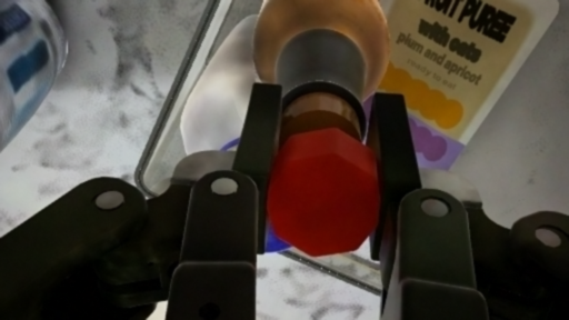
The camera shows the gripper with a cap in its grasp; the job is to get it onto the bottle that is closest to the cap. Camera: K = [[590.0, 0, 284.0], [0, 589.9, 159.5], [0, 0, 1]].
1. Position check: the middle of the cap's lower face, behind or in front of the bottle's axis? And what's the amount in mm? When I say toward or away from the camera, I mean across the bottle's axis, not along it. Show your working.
Leading end at [324, 179], bottle at [319, 148]
Gap along the axis ≈ 13.3 mm
Pushed straight on, it lands at [323, 150]
Its miss has a component of 2.3 px away from the viewer
Scale that way ≈ 3.72 px/mm
Offset = 2.3 / 3.72 = 0.6 mm
Answer: behind, 0.6 mm
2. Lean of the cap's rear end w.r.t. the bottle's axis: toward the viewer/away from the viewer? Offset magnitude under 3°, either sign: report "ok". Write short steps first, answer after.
Leading end at [324, 179]
10 mm back along its center line: [324, 200]
If it were straight, that would be at [325, 203]
The difference has a component of 3.2 px toward the viewer
At about 4.15 px/mm, that's 3.2 / 4.15 = 0.8 mm
Its rear end leans asin(0.8 / 10) = 5° that way, so its leading end points away from the viewer
Answer: toward
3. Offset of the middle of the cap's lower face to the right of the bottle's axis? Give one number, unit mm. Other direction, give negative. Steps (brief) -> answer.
Leading end at [324, 179], bottle at [319, 148]
Gap along the axis ≈ 13.3 mm
Pushed straight on, it lands at [323, 150]
Its miss has a component of 3.6 px to the right
Scale that way ≈ 4.2 px/mm
Offset = 3.6 / 4.2 = 0.9 mm
Answer: 0.9
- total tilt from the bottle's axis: 5°
